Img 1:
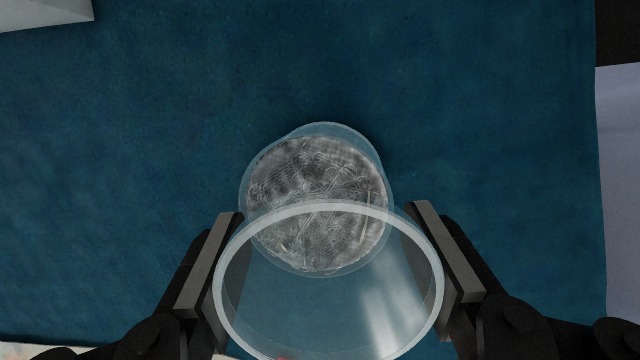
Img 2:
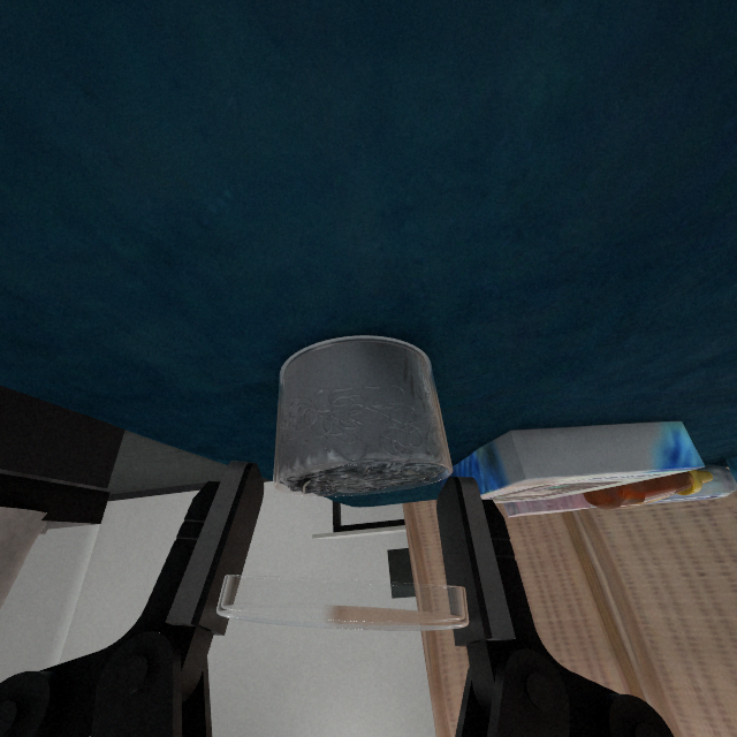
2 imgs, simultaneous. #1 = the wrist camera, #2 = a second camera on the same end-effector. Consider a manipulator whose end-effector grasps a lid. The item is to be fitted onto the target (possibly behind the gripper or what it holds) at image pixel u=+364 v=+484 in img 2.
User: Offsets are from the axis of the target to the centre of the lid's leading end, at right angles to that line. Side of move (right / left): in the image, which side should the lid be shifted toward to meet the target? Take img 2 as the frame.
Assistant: Right
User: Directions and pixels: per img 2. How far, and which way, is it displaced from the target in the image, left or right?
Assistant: 7 mm left
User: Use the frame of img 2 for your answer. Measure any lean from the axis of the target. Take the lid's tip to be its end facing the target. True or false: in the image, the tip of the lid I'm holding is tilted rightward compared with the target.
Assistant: True
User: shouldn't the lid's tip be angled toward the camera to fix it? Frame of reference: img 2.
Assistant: yes
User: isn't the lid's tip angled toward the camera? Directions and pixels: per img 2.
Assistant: no
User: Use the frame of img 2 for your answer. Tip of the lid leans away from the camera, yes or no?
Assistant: Yes
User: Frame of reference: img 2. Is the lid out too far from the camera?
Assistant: No
